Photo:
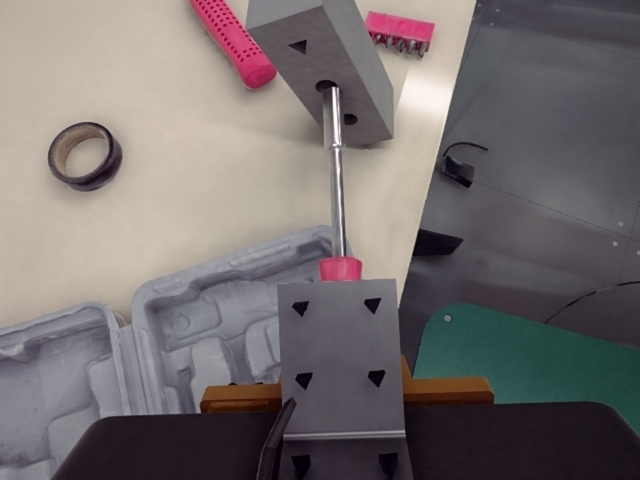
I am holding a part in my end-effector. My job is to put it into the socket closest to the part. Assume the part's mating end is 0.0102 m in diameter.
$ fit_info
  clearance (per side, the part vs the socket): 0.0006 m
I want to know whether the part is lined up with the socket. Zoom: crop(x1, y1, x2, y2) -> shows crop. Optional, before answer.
crop(280, 60, 390, 170)
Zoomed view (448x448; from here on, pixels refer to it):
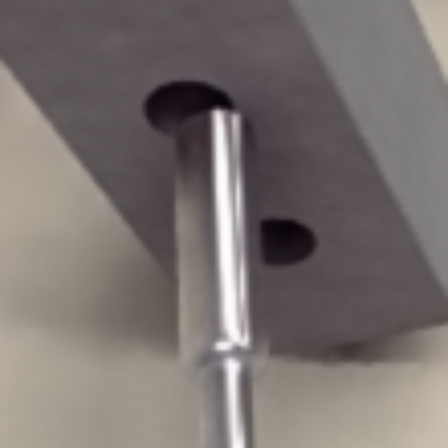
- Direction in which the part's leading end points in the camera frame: [-0.03, -0.94, 0.33]
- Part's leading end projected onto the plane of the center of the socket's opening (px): (215, 120)
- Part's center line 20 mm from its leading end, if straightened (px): (207, 275)
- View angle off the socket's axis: 52°
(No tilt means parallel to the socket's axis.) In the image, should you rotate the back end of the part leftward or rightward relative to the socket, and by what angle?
Leftward, 5°
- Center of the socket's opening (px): (189, 111)
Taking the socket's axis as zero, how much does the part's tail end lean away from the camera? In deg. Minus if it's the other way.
-1
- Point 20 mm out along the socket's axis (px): (181, 250)
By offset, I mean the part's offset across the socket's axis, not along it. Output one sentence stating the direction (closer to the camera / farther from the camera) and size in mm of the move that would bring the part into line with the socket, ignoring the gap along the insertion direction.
Move it 1.5 mm closer to the camera.
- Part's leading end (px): (214, 135)
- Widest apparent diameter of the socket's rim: 92 px
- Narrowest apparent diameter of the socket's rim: 60 px
